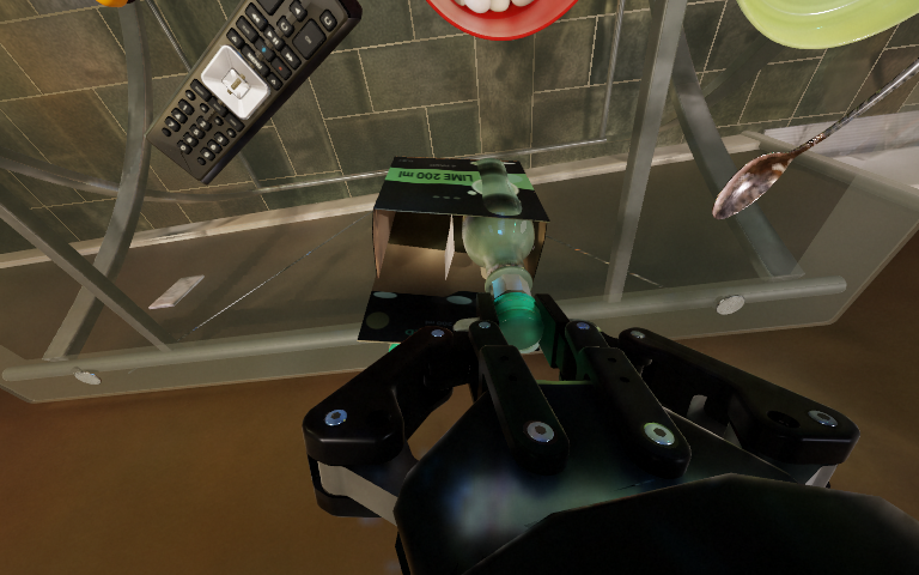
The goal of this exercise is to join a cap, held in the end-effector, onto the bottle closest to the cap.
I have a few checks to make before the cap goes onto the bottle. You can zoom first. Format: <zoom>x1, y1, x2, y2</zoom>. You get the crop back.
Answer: <zoom>460, 260, 580, 380</zoom>
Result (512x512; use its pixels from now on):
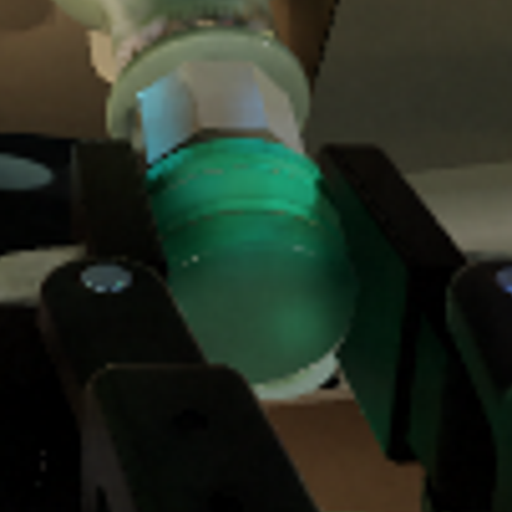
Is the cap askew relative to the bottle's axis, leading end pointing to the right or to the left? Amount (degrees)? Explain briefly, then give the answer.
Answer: Leading end at (226, 216)
10 mm back along its center line: (238, 277)
If it were straight, that would be at (238, 277)
The difference has a component of 0.7 px to the left
At about 8.72 px/mm, that's 0.7 / 8.72 = 0.1 mm
Its back end leans asin(0.1 / 10) = 1° that way, so its leading end points to the right
Final answer: Right, 1°
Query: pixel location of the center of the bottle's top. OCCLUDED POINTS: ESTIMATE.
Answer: (224, 189)
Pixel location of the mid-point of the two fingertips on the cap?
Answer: (219, 210)
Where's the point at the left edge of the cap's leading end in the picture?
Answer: (121, 236)
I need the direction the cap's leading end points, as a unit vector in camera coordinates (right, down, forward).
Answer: [-0.01, -0.65, 0.76]
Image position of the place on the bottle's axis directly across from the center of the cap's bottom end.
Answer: (227, 206)
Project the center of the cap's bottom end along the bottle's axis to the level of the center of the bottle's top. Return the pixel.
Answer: (223, 199)
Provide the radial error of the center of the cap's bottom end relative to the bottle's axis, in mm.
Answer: 1.7 mm
